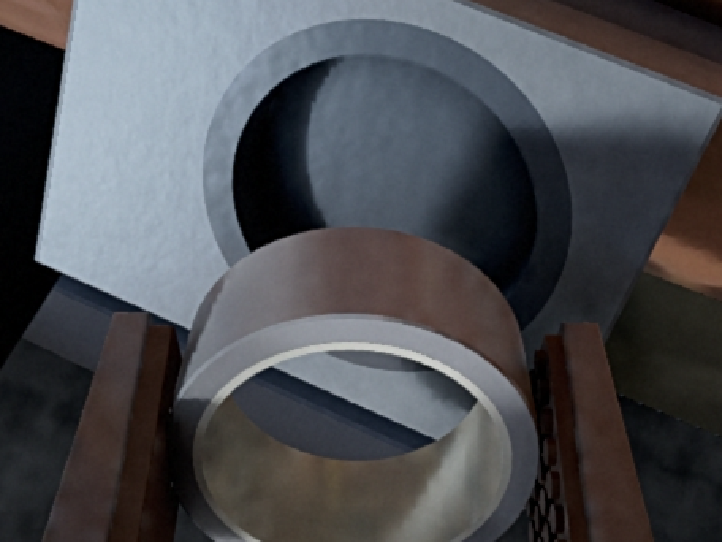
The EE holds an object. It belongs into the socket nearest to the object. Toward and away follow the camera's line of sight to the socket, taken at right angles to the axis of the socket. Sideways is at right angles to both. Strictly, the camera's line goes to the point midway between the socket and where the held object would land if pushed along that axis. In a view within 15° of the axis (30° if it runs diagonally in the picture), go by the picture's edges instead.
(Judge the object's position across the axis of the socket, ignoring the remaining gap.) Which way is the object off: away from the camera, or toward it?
away
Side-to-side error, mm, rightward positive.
9.0 mm
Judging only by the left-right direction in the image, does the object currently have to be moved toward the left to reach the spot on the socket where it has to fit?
Yes
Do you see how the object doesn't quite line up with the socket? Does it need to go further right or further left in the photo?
It needs to go further left.
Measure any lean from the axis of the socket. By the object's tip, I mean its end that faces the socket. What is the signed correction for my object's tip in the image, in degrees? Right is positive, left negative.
18°
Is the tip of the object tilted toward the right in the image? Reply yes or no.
no
